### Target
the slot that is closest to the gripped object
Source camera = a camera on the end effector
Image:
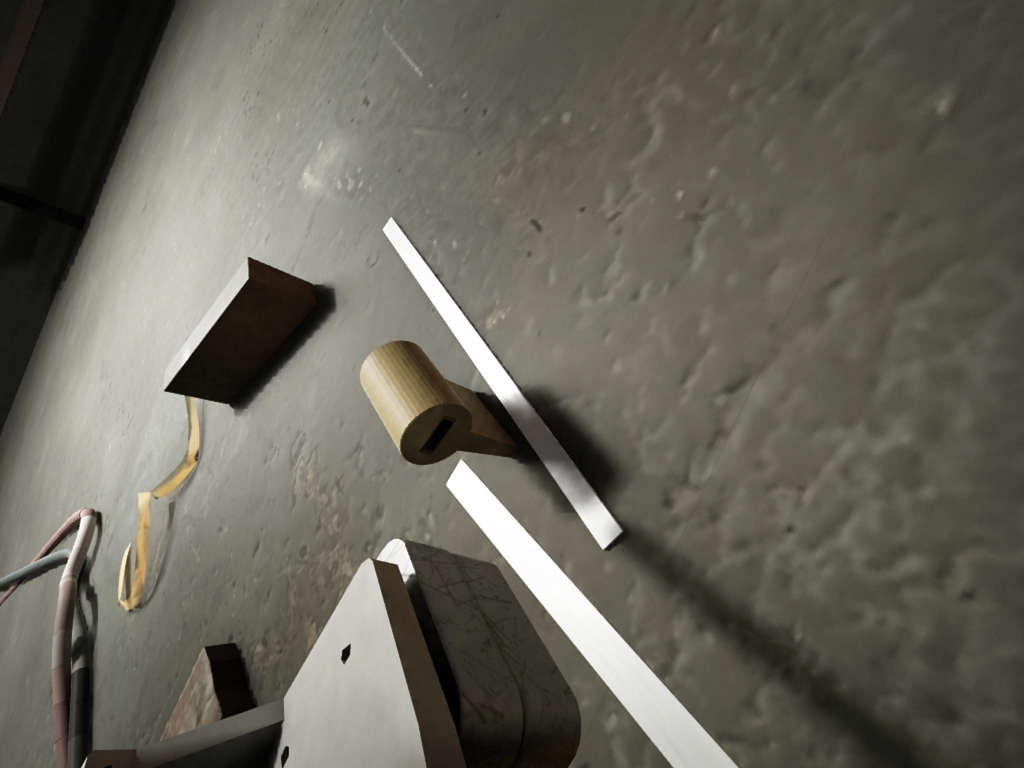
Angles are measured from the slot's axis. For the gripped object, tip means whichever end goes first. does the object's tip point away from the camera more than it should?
yes

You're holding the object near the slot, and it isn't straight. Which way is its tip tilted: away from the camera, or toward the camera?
away

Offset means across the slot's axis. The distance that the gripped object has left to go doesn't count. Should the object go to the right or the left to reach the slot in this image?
The right

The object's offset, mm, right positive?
-2.8 mm

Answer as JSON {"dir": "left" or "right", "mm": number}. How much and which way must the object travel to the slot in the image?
{"dir": "right", "mm": 2.8}

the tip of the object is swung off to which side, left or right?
left

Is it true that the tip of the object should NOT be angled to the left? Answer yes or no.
yes
